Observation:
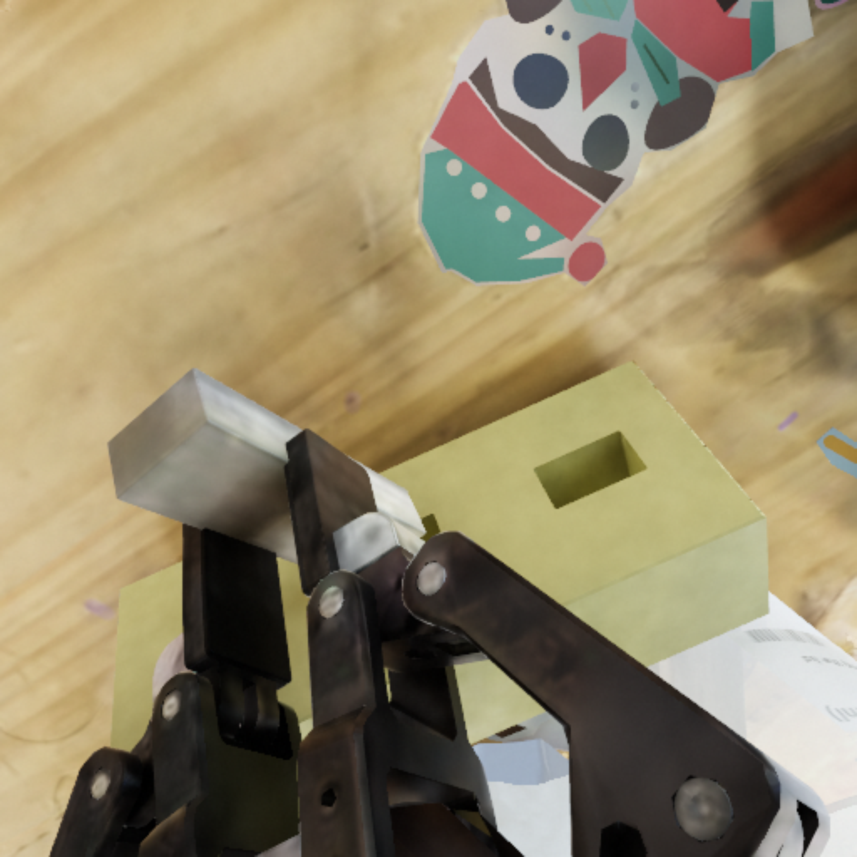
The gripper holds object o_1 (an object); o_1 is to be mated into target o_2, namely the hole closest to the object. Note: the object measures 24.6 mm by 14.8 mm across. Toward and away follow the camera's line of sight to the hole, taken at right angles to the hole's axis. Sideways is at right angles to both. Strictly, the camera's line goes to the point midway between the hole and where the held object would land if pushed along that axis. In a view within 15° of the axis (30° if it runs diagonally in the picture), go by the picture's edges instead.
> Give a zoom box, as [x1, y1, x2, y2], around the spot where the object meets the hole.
[90, 160, 570, 640]
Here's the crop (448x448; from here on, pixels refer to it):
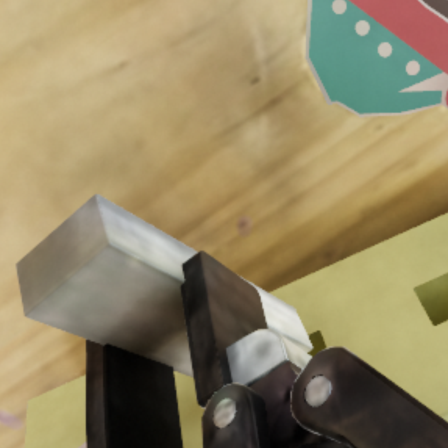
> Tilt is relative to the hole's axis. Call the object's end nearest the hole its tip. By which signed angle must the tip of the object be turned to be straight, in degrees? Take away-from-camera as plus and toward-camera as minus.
-10°
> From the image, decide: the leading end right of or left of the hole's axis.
Left
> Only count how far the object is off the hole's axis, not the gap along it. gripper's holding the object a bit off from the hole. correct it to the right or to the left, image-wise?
to the right
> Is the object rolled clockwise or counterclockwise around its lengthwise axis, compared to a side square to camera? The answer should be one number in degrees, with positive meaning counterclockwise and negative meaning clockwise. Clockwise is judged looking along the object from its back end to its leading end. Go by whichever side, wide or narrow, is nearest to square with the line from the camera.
-35
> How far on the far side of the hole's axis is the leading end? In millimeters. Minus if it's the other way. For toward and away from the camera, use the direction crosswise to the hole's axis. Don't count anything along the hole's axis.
2
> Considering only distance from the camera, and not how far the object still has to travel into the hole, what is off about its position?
It is too far from the camera
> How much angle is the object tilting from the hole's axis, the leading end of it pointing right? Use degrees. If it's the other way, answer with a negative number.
20
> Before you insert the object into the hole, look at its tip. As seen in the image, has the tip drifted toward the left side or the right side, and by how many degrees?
The right side, 20 degrees
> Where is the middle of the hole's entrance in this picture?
(286, 367)
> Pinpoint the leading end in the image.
(271, 352)
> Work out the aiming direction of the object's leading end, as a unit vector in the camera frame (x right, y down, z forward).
[0.51, 0.37, 0.77]
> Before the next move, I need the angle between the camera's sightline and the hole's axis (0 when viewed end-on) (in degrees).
41°
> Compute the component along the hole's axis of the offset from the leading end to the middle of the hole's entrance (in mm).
7 mm
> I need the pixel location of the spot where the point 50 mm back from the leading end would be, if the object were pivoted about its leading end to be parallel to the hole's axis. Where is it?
(195, 228)
